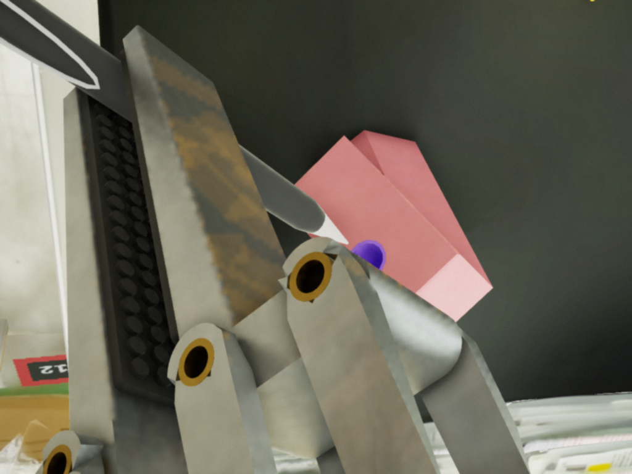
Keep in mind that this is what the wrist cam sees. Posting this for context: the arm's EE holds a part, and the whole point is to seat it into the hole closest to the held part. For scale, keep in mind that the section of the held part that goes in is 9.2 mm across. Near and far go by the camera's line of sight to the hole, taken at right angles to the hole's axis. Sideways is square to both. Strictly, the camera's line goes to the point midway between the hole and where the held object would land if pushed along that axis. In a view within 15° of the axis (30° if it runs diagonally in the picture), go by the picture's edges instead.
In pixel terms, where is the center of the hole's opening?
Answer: (366, 259)

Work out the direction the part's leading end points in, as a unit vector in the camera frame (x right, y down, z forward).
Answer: [0.61, 0.40, 0.69]

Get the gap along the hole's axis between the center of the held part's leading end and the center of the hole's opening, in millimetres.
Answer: 17.4

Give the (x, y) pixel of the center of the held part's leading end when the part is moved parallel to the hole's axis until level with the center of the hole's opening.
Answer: (373, 262)

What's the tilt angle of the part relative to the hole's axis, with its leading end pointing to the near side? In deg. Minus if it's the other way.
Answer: 12

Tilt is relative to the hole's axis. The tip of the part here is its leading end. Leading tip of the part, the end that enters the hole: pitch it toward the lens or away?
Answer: Away

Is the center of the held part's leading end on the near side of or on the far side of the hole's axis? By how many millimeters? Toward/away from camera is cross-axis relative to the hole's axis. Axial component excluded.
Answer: 2.3 mm to the near side
